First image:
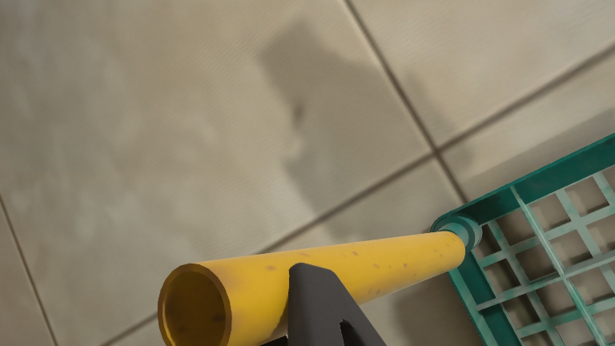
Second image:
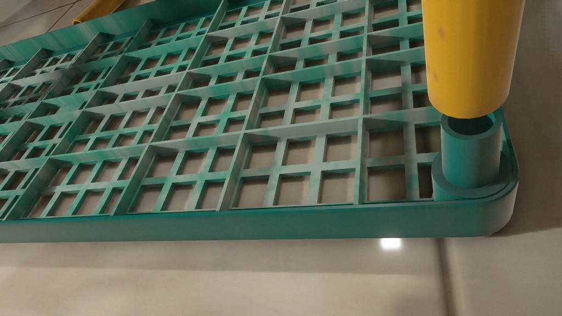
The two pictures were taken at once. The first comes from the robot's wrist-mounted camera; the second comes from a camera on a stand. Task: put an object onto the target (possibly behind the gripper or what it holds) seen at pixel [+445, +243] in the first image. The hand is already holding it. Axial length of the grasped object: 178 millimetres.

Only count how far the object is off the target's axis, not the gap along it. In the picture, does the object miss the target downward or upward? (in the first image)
It misses downward in the picture.

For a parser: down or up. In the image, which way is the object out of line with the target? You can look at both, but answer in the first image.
down

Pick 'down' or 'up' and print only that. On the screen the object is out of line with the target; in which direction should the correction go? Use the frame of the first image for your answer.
up

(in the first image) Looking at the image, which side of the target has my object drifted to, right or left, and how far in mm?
Right, 1.7 mm

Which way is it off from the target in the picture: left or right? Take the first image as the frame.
Right

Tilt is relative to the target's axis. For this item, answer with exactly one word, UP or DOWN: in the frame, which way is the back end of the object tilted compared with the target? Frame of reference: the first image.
UP

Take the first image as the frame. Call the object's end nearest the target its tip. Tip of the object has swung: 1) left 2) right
2
